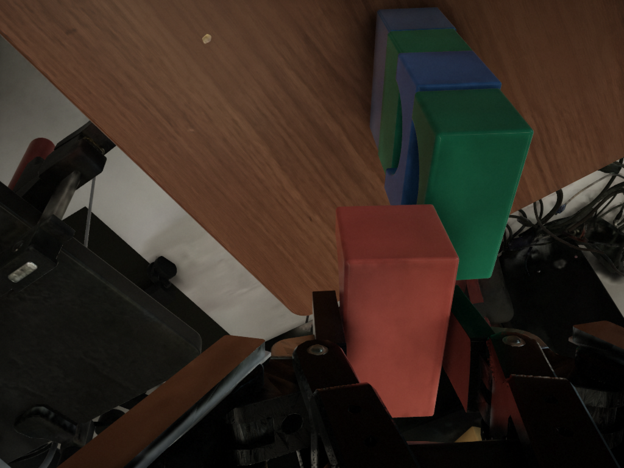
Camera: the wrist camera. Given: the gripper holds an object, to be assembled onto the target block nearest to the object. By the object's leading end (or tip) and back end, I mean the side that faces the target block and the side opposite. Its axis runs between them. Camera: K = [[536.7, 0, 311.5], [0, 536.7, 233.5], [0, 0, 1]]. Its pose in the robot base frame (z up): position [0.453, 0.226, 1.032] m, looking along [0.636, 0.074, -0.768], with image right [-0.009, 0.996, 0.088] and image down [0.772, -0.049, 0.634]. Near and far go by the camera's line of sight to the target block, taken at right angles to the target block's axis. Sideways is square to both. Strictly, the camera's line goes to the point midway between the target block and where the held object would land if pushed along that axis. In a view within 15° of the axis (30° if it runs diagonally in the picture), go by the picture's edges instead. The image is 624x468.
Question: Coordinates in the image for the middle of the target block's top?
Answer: (467, 215)
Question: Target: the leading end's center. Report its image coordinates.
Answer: (379, 284)
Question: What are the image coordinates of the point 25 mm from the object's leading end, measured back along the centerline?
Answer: (391, 337)
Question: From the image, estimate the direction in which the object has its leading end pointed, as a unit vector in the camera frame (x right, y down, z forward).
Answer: [-0.04, -0.52, 0.85]
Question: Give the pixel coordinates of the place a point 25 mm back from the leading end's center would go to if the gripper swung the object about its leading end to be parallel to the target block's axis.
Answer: (394, 345)
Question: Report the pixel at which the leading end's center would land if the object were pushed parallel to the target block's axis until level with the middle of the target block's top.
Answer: (374, 266)
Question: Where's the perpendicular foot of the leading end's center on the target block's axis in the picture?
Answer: (476, 233)
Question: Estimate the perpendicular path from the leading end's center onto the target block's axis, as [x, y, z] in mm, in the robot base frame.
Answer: [-20.0, 28.7, 0.0]
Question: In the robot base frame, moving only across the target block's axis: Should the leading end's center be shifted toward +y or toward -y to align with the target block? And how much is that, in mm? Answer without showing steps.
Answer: +y, 29 mm
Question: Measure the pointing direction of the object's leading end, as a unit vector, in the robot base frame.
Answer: [0.14, 0.05, -0.99]
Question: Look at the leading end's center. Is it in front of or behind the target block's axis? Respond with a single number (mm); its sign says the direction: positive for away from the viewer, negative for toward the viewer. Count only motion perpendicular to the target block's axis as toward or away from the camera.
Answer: 7
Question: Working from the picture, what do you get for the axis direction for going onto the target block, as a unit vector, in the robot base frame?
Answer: [0.00, 0.00, -1.00]
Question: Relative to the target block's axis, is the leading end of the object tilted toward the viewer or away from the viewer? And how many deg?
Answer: away, 8 degrees
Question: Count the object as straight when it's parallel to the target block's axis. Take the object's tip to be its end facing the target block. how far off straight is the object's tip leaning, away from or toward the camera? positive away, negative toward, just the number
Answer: +8°
